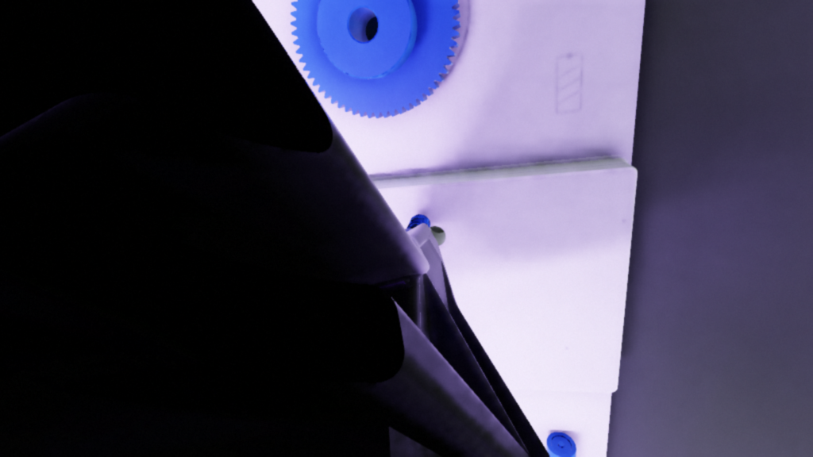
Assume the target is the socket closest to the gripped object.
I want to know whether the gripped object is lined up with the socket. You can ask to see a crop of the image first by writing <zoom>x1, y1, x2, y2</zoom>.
<zoom>370, 180, 470, 280</zoom>
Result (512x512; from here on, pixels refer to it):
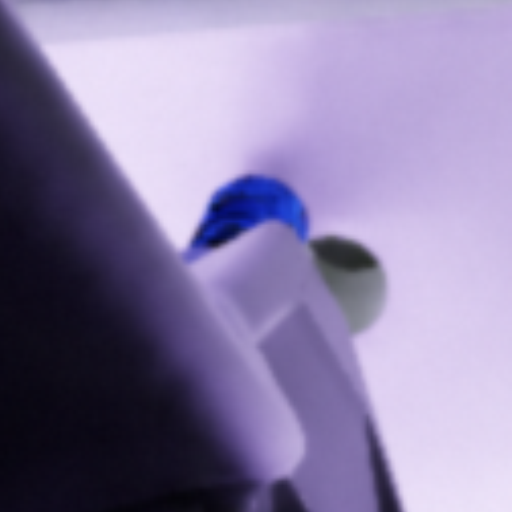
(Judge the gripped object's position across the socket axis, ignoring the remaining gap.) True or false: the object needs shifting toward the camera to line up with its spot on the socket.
False
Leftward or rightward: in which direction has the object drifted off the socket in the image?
Leftward
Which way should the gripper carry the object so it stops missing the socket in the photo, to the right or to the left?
It should carry it to the right.
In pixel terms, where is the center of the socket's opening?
(332, 288)
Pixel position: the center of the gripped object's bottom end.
(257, 221)
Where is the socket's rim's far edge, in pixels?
(315, 334)
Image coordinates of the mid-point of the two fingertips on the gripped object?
(193, 301)
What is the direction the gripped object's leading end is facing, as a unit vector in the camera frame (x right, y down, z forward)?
[0.19, -0.39, 0.90]
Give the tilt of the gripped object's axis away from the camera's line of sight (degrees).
23.9°
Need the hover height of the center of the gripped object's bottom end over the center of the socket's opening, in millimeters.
3.7 mm
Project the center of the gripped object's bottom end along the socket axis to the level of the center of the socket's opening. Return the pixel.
(264, 204)
